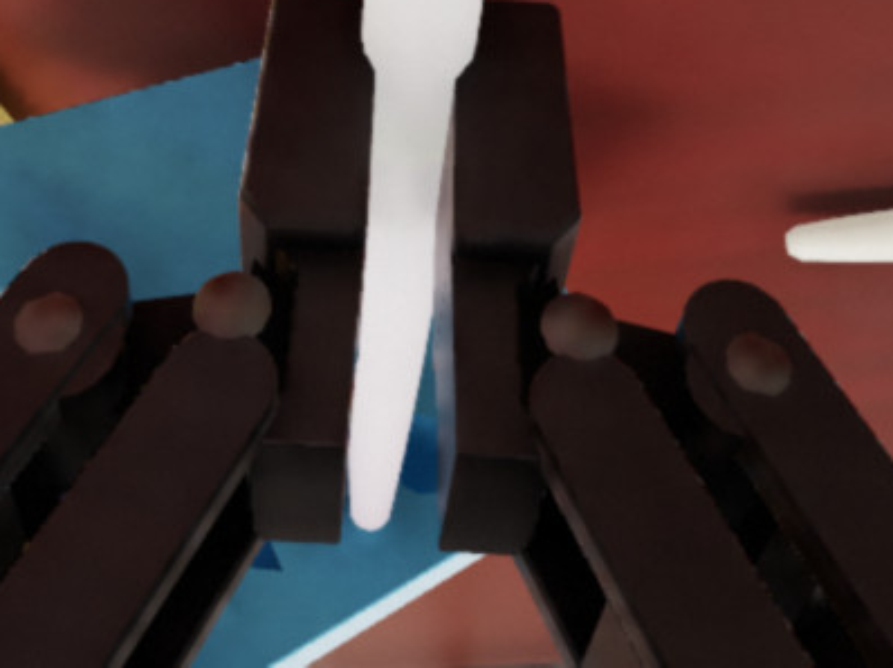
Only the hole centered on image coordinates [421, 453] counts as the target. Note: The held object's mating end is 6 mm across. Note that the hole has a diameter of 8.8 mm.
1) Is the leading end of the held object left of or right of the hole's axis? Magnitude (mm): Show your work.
Leading end at [370, 514], hole at [421, 453]
Gap along the axis ≈ 0.4 mm
Pushed straight in, it lands at [368, 515]
Its miss has a component of 52.1 px left
Scale that way ≈ 8.25 px/mm
Offset = 52.1 / 8.25 = 6.3 mm
=> left, 6.3 mm
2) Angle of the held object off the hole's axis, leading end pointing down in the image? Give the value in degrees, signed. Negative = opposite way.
2
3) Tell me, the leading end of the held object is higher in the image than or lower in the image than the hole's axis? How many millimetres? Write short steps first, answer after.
Leading end at [370, 514], hole at [421, 453]
Gap along the axis ≈ 0.4 mm
Pushed straight in, it lands at [368, 515]
Its miss has a component of 71.1 px down in the image
Scale that way ≈ 9.35 px/mm
Offset = 71.1 / 9.35 = 7.6 mm
=> lower, 7.6 mm
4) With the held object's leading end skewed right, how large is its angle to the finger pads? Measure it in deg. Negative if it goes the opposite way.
0
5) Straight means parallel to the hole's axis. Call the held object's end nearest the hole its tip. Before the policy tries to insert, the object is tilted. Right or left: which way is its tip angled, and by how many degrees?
Right, 20 degrees
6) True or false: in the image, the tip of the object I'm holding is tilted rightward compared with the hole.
True
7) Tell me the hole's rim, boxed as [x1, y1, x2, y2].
[385, 413, 456, 494]
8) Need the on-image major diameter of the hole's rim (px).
83 px
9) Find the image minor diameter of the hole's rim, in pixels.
67 px
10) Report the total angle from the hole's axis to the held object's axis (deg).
20°
